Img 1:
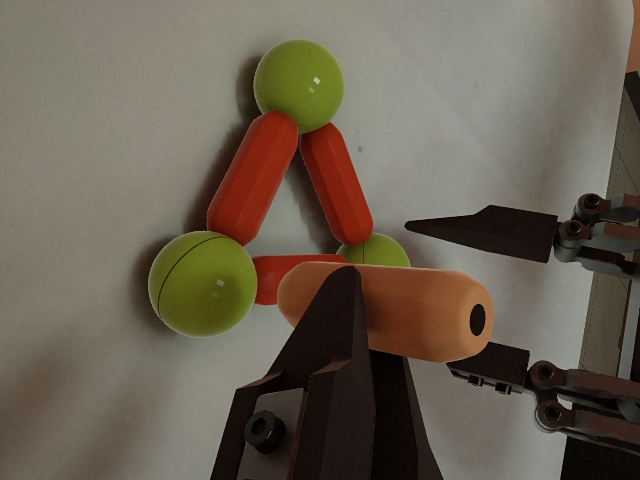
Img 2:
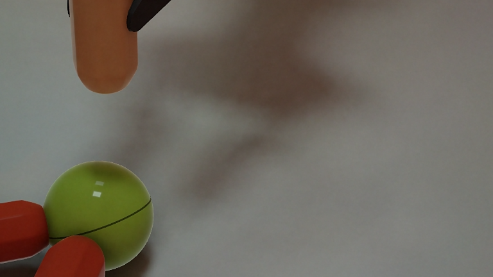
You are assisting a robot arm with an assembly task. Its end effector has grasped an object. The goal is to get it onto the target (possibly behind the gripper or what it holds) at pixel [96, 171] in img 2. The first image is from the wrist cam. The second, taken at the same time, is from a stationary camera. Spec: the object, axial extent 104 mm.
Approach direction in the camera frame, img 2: [-0.05, 0.81, 0.58]
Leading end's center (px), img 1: (233, 286)
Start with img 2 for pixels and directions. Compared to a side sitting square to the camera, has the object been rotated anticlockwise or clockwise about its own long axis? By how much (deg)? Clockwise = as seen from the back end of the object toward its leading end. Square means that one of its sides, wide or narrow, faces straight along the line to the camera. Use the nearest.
11° anticlockwise
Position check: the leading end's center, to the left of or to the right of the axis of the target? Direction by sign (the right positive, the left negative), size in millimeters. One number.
+4.1
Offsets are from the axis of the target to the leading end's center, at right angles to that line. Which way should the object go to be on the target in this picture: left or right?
left
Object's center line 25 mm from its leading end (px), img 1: (290, 294)
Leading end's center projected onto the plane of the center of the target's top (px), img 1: (223, 285)
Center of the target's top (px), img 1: (234, 287)
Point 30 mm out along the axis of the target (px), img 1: (301, 294)
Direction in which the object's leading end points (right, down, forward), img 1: [-0.71, -0.02, 0.71]
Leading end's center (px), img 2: (110, 157)
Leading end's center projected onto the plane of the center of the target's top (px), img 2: (110, 171)
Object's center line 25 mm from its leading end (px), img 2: (106, 87)
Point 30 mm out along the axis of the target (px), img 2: (94, 89)
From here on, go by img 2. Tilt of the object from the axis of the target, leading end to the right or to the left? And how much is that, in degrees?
1° right
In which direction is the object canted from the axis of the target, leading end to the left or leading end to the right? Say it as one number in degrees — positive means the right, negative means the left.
+1
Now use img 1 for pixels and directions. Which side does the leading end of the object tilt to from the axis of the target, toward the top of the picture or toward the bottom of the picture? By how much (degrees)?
1° up
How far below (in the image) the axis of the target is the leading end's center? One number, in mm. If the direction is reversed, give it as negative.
-0.1
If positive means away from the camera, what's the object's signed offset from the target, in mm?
-4.1 mm
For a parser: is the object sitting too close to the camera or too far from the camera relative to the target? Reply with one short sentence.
It is too close to the camera.
